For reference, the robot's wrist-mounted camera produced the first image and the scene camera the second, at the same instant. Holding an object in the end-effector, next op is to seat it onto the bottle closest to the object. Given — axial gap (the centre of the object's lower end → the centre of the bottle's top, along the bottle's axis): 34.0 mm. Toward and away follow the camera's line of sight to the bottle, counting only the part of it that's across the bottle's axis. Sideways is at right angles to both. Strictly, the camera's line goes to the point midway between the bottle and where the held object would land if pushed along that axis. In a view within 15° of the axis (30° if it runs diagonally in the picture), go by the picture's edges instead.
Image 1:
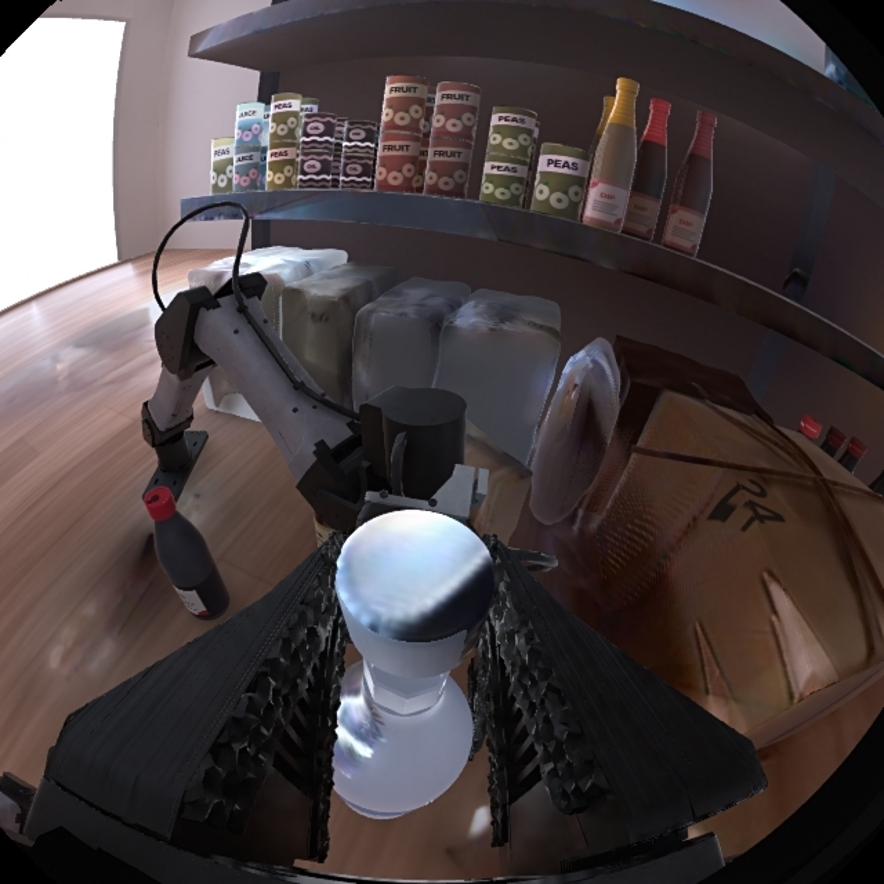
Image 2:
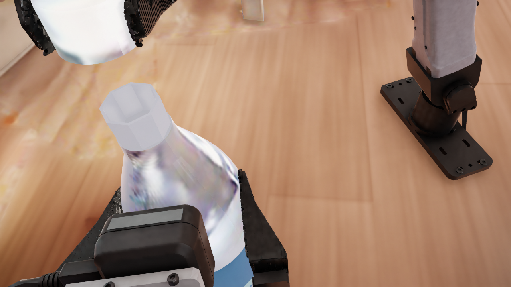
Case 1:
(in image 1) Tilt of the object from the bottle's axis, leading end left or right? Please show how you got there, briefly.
Leading end at (414, 616)
20 mm back along its center line: (414, 573)
If it were straight, that would be at (420, 571)
The difference has a component of 6.4 px left
At about 4.63 px/mm, that's 6.4 / 4.63 = 1.4 mm
Its rear end leans asin(1.4 / 20) = 4° that way, so its leading end points right
Answer: Right
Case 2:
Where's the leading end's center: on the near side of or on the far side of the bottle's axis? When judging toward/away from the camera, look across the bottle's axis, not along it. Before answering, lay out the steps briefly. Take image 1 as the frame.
Image 1: leading end at (414, 616), bottle at (407, 656)
Image 2: leading end at (100, 40), bottle at (130, 102)
Let g be the gap along the axis, d the offset away from image 1's camera, and s the offset to the right in image 1
s ≈ 0.3 mm
In image 1 it looks 10.7 mm out along the axis: 0.4 g + 0.92 d = 10.7
In image 2 it looks 27.9 mm out along the axis: 0.76 g - 0.59 d + 0.28 s = 27.9
Solving: g = 34.1 mm, d = -3.2 mm
Answer: Near side
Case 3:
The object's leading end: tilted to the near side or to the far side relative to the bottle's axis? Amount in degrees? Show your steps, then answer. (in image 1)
Leading end at (414, 616)
20 mm back along its center line: (414, 573)
If it were straight, that would be at (420, 571)
The difference has a component of 2.8 px to the near side
At about 3.69 px/mm, that's 2.8 / 3.69 = 0.8 mm
Its rear end leans asin(0.8 / 20) = 2° that way, so its leading end points to the far side
Answer: 2° to the far side
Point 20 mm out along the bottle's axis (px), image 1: (411, 629)
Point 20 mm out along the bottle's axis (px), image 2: (113, 71)
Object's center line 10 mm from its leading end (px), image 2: (91, 19)
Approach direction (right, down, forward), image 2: [0.08, 0.60, 0.79]
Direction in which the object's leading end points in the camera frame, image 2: [0.02, 0.64, 0.77]
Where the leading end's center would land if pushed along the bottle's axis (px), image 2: (130, 98)
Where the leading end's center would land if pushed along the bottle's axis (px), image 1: (407, 665)
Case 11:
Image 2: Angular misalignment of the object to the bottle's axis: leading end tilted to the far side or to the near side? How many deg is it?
0°
